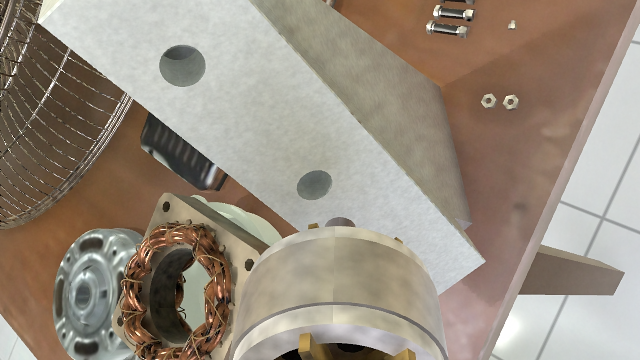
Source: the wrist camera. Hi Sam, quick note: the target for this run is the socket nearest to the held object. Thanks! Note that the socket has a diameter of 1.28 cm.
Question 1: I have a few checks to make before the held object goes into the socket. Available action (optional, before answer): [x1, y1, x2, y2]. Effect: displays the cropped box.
[260, 90, 490, 320]
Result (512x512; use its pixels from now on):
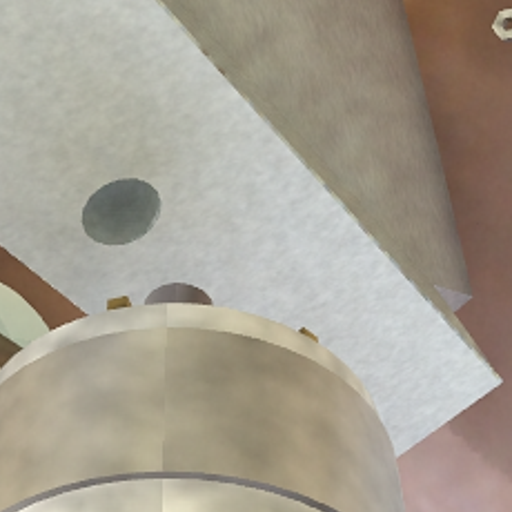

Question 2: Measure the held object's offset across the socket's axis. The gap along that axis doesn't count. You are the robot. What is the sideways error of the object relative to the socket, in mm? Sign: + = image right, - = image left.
+1.5 mm

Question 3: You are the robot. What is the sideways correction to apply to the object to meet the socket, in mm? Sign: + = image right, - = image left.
-1.5 mm

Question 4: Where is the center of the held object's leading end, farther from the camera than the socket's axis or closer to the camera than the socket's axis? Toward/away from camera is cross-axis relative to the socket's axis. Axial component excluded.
Closer

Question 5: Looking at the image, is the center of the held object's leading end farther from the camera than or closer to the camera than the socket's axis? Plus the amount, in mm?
Closer, 2.3 mm

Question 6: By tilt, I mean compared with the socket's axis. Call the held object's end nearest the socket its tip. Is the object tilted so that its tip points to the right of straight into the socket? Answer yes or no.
yes

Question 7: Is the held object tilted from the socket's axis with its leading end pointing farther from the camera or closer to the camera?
Farther

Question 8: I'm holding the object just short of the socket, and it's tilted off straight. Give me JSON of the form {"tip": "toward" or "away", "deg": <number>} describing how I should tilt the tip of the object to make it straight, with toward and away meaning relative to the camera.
{"tip": "toward", "deg": 6}

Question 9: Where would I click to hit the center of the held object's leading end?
(178, 309)

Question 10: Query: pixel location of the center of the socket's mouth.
(121, 212)

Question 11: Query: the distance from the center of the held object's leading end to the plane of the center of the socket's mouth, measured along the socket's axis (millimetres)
26.9 mm

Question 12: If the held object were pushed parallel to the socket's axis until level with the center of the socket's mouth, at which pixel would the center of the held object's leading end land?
(126, 198)

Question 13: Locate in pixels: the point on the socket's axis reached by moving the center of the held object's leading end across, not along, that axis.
(173, 324)

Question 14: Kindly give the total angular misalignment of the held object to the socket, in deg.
18°
